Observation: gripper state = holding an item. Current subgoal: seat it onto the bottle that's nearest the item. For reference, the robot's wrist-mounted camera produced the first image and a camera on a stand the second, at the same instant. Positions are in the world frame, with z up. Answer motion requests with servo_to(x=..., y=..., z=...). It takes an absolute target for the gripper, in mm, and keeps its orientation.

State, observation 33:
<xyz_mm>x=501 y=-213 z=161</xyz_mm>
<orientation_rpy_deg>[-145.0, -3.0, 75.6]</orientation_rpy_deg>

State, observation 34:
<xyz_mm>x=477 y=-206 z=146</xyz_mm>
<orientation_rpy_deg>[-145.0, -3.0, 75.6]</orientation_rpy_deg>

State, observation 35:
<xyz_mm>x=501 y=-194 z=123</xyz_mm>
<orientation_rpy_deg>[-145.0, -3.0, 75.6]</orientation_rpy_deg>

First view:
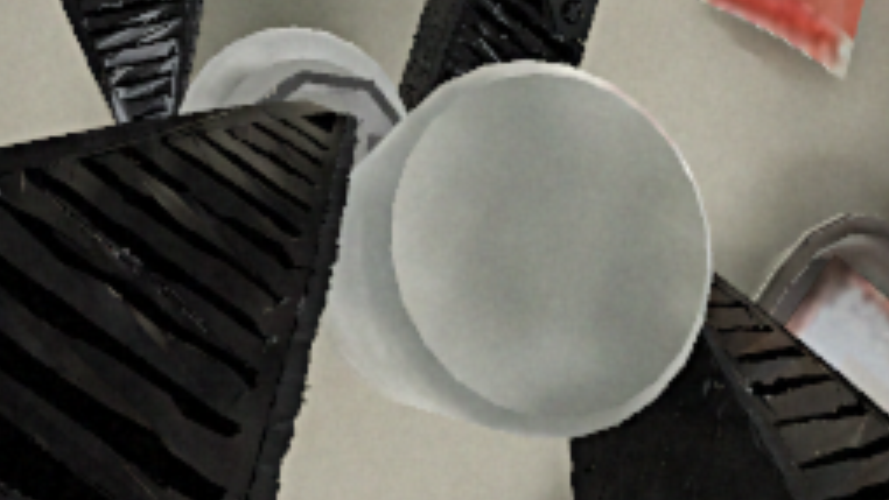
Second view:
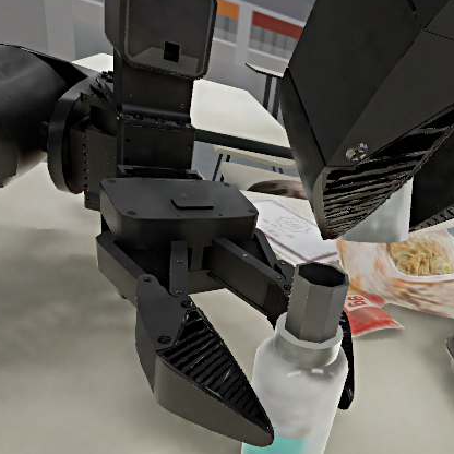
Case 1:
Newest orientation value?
[-145.0, -3.0, 75.6]

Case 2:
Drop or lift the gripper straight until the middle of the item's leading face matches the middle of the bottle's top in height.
servo_to(x=501, y=-194, z=105)
